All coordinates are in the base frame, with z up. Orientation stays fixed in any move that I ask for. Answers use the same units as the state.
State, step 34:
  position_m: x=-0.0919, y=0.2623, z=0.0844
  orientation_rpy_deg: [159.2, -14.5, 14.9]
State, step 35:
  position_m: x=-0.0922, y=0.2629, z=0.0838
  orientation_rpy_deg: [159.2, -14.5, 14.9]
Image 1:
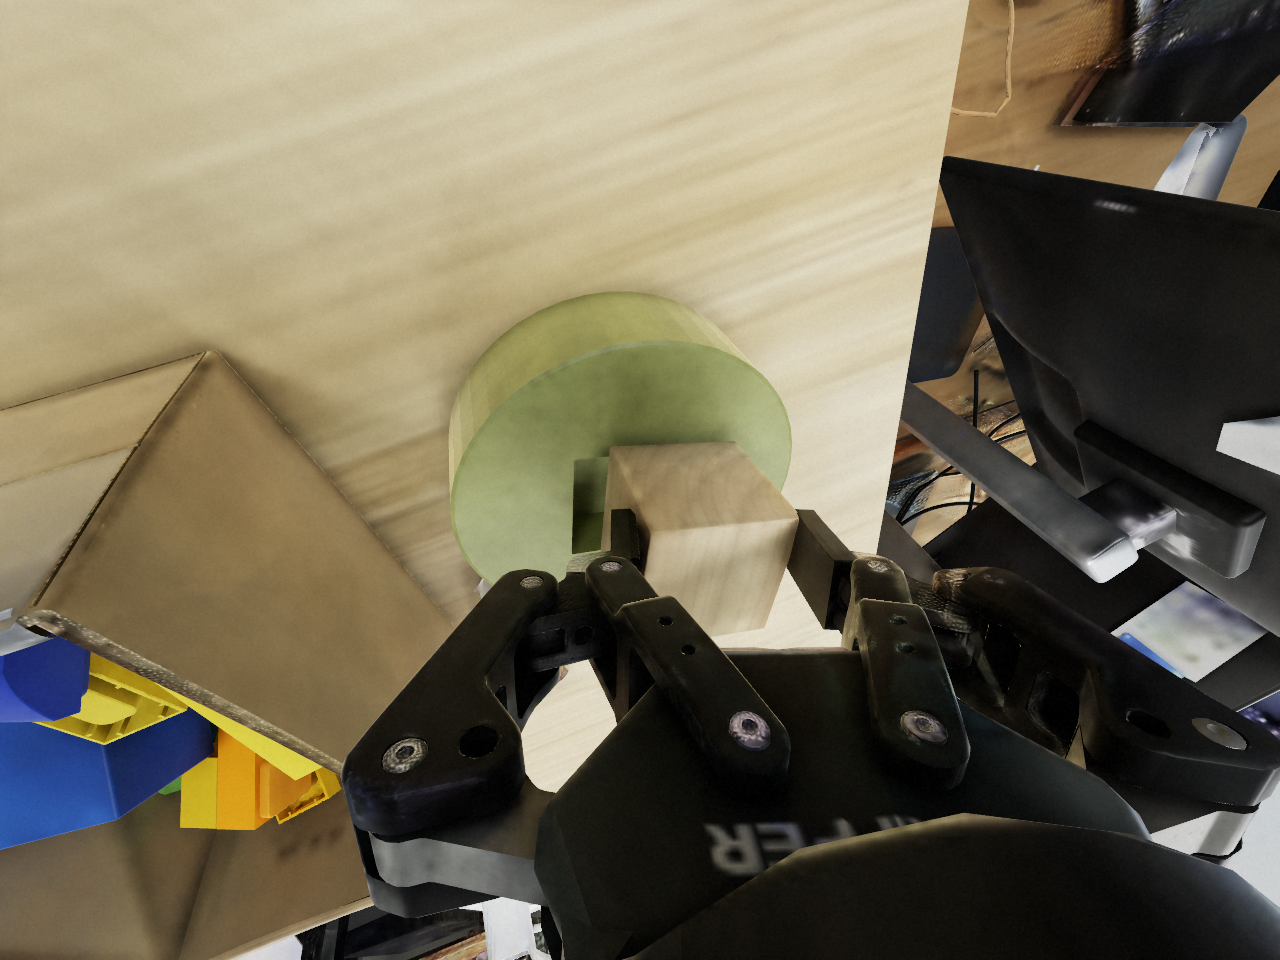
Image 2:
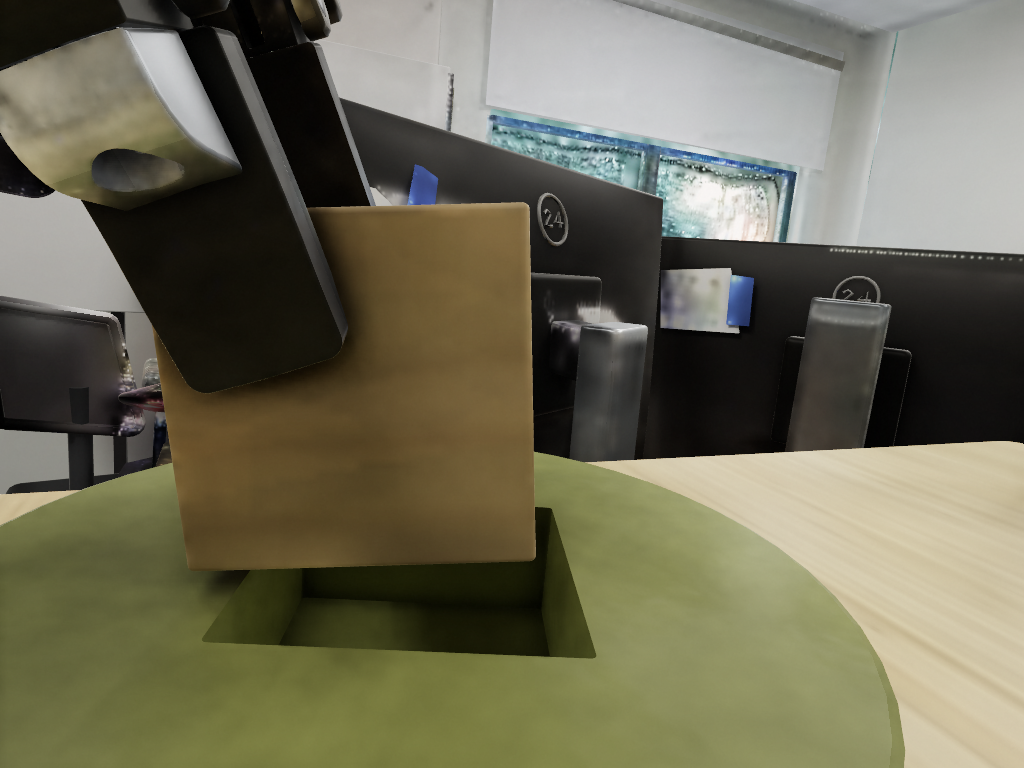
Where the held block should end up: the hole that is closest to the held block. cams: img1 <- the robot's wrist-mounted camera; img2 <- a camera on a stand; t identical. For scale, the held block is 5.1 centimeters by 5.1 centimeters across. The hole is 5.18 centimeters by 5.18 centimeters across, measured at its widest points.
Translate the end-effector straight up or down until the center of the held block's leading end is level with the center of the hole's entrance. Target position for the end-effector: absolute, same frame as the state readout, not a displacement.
x=-0.0922, y=0.2629, z=0.0779
